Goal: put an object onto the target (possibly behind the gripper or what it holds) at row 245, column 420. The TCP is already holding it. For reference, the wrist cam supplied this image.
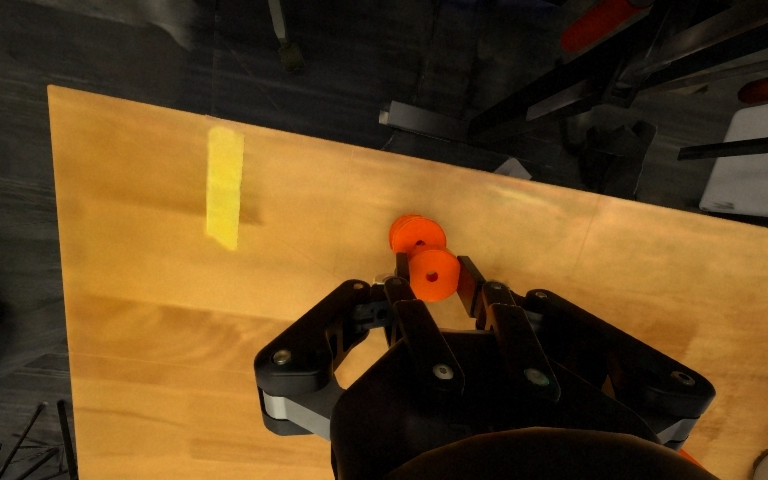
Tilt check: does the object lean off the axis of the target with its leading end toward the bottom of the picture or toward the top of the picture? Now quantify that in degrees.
up, 8 deg

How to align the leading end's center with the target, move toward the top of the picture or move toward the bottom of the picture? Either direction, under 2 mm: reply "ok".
up

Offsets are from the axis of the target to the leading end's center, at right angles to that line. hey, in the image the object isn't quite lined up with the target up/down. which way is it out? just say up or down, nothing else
down

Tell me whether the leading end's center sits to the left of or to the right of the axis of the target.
right

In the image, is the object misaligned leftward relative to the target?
No

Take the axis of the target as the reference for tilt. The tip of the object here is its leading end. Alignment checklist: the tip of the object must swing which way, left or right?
left

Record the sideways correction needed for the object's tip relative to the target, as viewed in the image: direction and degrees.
Left, 5°

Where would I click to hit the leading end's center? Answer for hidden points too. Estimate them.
(430, 269)

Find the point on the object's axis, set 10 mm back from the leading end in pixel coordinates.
(432, 276)

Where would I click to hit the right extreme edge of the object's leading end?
(458, 270)

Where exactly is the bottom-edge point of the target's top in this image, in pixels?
(419, 270)

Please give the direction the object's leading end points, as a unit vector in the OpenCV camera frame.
[0.03, -0.35, 0.94]

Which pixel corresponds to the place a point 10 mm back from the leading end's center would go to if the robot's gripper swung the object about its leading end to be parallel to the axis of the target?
(434, 274)

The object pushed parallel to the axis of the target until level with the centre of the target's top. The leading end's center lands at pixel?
(427, 264)
